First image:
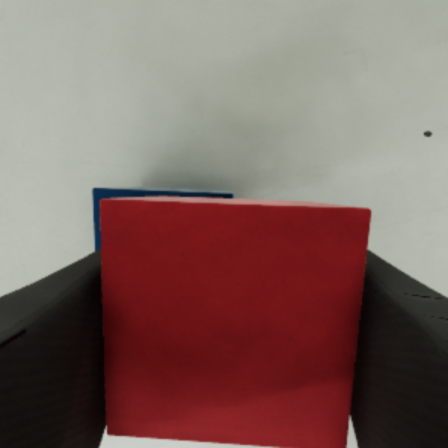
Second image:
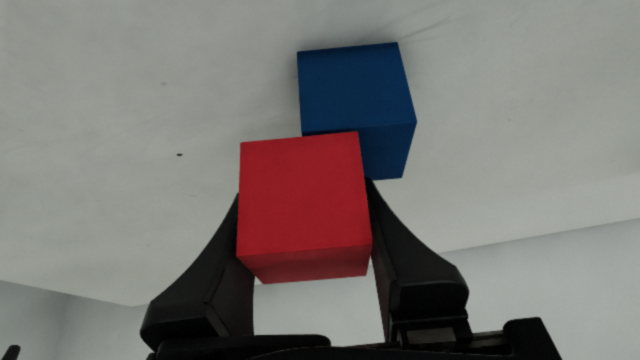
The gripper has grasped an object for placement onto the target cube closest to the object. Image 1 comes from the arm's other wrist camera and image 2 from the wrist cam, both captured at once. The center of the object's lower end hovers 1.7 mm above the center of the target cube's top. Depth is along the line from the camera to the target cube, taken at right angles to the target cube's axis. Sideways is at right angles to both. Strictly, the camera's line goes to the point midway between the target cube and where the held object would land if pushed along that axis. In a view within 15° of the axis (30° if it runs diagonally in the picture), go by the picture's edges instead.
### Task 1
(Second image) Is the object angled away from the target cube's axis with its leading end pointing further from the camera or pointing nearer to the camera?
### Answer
nearer

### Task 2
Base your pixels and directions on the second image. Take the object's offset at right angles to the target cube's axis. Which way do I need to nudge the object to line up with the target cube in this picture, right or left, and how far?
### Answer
Right, 25.9 mm

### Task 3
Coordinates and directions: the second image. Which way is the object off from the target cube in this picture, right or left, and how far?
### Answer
Left, 25.9 mm

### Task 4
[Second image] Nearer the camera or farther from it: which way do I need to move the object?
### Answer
Farther from it.

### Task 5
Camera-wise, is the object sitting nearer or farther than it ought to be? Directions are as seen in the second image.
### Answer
nearer

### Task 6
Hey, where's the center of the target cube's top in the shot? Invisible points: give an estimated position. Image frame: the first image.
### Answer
(161, 260)

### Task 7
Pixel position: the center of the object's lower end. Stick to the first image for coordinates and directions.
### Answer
(232, 269)

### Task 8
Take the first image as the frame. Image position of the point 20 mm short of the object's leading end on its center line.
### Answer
(231, 286)

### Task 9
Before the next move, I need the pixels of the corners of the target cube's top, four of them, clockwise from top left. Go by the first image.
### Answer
(90, 187), (234, 192), (228, 329), (96, 320)

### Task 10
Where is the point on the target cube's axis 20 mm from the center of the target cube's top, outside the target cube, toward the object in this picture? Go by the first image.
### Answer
(144, 276)

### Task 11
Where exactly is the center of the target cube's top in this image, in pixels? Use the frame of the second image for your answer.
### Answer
(357, 158)

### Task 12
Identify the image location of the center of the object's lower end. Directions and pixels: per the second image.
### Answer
(304, 164)

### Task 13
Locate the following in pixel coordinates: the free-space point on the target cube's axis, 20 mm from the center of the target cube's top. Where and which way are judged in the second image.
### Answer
(362, 195)

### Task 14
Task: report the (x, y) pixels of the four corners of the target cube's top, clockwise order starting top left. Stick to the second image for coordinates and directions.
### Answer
(300, 132), (418, 121), (402, 179), (310, 187)

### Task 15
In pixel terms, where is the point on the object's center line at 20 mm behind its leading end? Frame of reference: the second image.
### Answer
(306, 202)

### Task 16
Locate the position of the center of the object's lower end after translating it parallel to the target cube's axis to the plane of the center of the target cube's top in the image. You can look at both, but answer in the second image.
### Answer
(304, 161)

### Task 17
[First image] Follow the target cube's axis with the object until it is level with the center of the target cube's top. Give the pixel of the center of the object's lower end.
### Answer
(232, 268)
